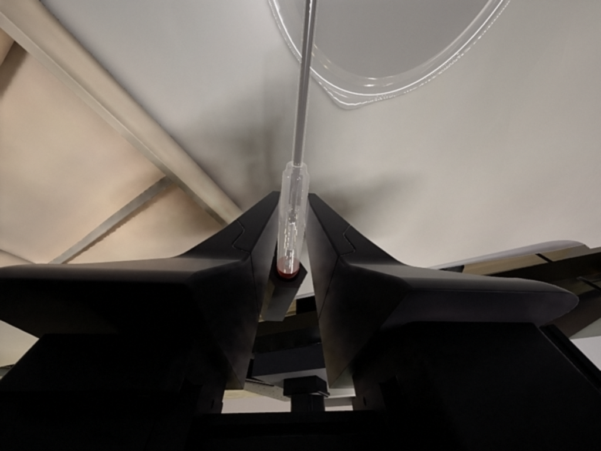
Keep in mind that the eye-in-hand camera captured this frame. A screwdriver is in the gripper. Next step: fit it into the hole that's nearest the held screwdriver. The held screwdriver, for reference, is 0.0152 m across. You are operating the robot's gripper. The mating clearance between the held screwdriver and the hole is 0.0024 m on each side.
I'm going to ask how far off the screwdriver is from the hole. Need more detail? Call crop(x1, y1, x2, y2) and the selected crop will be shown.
crop(250, 200, 360, 310)
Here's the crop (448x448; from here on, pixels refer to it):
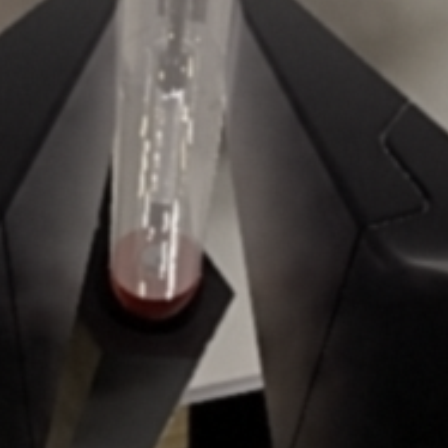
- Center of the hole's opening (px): (148, 284)
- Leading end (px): (153, 292)
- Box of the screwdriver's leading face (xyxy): [117, 262, 189, 323]
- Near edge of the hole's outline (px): (131, 330)
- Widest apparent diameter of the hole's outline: 112 px
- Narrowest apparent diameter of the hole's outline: 92 px
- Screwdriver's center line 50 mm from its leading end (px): (173, 63)
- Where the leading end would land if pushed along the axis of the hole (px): (149, 300)
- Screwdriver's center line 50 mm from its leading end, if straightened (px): (238, 72)
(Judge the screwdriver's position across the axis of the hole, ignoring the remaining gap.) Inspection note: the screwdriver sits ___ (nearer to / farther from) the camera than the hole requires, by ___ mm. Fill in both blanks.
Nearer to, 3.2 mm
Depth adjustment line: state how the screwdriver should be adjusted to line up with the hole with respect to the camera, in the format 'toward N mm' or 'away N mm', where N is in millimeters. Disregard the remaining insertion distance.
away 3.2 mm
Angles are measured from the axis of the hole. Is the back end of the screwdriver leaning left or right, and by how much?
Left, 10°
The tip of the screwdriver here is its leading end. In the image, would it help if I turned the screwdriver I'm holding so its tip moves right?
No
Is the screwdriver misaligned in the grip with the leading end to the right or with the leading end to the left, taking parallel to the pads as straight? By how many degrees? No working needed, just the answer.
Left, 1°
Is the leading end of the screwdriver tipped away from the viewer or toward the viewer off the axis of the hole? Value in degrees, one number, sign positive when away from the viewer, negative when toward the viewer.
+3
